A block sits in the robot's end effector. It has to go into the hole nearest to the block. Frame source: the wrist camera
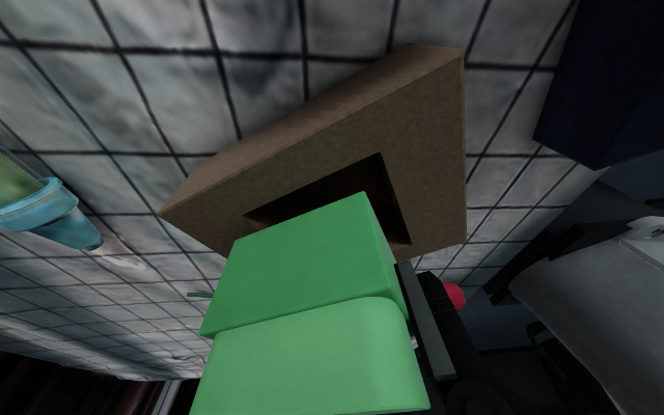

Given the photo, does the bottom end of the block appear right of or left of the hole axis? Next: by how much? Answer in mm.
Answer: left, 7.0 mm

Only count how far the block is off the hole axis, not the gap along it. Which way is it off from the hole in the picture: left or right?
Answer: Left

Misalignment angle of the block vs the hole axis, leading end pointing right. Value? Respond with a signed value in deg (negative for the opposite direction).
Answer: 1

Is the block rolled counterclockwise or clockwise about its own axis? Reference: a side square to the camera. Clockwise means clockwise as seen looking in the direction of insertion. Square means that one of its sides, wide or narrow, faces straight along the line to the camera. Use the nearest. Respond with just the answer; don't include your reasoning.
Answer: counterclockwise

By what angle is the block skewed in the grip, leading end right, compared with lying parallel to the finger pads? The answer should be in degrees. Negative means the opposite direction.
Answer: 0

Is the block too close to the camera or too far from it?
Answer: Too far

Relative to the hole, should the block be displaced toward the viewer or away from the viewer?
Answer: Toward the viewer
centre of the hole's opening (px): (337, 232)
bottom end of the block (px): (326, 255)
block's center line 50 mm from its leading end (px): (330, 386)
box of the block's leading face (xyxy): [233, 189, 398, 293]
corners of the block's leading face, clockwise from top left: (233, 240), (364, 189), (398, 267), (304, 293)
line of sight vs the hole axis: 49°
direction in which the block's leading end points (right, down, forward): [-0.05, -0.67, 0.74]
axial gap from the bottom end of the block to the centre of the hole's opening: 9.0 mm
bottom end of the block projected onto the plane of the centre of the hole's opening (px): (325, 241)
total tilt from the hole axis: 1°
